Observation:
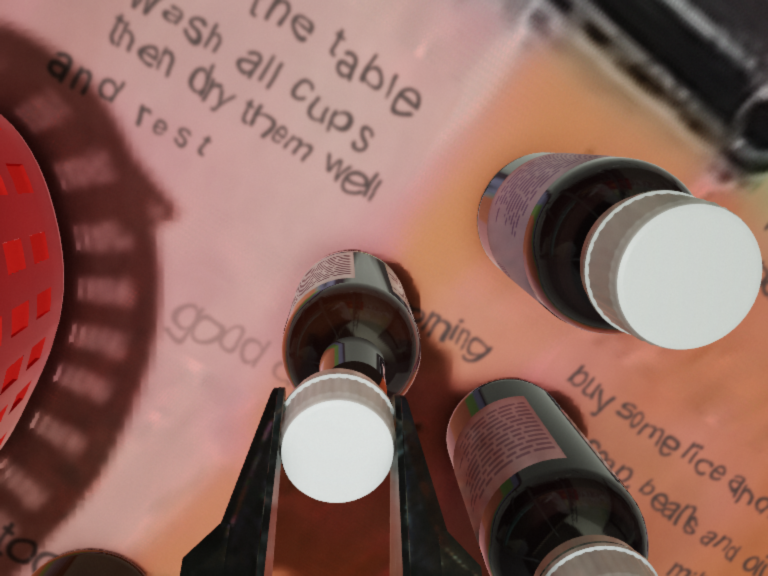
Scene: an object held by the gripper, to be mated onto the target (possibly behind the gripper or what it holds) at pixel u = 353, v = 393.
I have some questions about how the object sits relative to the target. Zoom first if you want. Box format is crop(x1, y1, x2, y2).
crop(240, 330, 410, 500)
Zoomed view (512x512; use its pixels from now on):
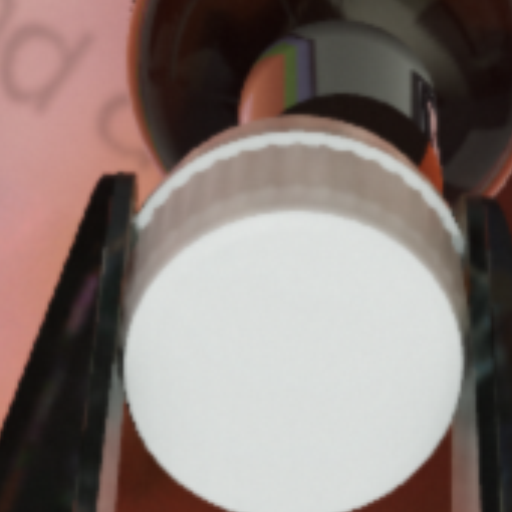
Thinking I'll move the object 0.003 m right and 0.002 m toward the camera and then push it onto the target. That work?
Yes. It's already straight, so go ahead.
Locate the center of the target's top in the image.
(341, 189)
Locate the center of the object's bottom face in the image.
(295, 262)
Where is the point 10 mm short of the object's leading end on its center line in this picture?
(294, 330)
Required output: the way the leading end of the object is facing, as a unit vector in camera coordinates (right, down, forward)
[-0.06, -0.23, 0.97]
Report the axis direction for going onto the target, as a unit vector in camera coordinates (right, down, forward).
[-0.06, -0.22, 0.97]
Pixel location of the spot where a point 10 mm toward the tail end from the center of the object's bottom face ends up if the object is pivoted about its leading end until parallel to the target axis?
(293, 328)
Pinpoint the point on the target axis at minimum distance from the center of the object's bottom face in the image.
(342, 240)
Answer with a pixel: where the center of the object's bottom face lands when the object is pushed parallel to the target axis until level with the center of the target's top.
(296, 211)
